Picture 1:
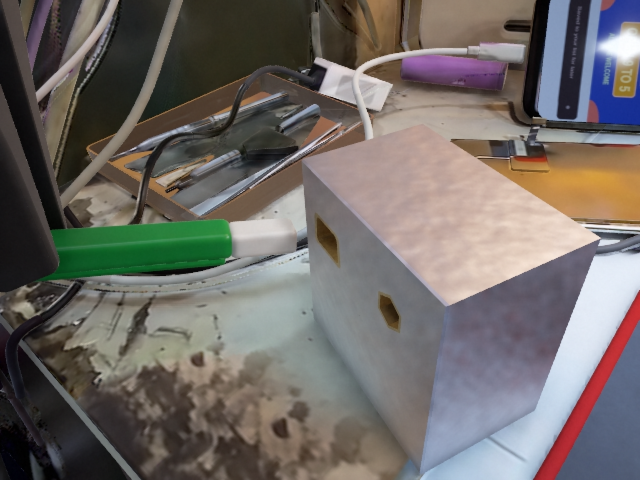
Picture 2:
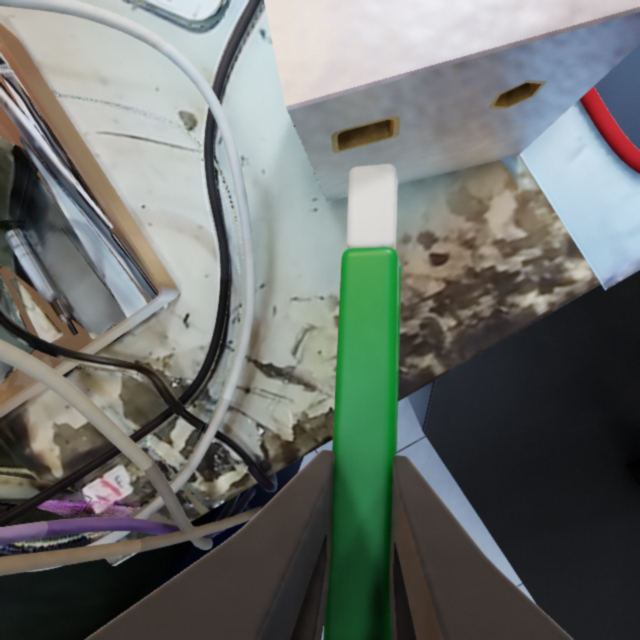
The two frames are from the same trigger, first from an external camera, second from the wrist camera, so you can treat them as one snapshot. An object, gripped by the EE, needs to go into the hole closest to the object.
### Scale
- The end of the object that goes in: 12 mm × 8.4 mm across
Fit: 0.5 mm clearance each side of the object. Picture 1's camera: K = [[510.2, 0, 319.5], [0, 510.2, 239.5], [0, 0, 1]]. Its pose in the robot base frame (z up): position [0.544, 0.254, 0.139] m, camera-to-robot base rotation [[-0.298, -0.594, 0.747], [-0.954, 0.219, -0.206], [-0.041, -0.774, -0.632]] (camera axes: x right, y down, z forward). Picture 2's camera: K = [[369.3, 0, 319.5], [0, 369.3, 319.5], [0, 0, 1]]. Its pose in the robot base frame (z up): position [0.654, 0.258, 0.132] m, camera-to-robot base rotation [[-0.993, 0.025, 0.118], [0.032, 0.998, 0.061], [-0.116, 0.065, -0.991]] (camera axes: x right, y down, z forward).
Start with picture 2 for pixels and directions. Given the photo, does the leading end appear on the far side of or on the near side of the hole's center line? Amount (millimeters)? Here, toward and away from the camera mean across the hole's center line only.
5 mm to the near side
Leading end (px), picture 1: (294, 235)
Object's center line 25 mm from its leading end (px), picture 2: (370, 289)
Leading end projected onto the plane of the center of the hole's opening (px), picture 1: (325, 224)
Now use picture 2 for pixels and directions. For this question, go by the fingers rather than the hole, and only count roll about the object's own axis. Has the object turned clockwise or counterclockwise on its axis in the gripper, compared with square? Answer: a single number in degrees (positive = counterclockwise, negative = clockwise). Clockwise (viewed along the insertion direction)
8.2
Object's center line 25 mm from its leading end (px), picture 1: (199, 242)
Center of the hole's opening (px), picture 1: (326, 239)
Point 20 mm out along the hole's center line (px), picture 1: (261, 262)
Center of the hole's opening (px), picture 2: (365, 135)
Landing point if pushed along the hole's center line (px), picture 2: (364, 124)
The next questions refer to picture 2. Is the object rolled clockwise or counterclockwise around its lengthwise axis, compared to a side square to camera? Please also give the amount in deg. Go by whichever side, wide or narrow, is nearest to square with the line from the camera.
8.5 degrees counterclockwise
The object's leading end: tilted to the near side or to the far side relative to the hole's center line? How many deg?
9.0 degrees to the far side
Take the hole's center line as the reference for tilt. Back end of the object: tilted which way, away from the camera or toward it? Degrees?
Toward the camera, 9.0°
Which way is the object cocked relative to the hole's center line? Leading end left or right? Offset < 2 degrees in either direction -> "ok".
Right
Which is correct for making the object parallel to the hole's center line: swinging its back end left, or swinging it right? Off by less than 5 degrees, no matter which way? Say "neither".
Right
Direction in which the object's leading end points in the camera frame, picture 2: [0.04, -1.00, 0.06]
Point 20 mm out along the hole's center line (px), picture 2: (382, 224)
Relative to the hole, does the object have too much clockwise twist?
No.
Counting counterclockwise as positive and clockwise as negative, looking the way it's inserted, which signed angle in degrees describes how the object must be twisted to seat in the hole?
-8.2°
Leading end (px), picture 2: (373, 170)
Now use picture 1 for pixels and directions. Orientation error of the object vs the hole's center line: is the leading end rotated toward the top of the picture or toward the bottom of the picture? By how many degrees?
14.3 degrees down
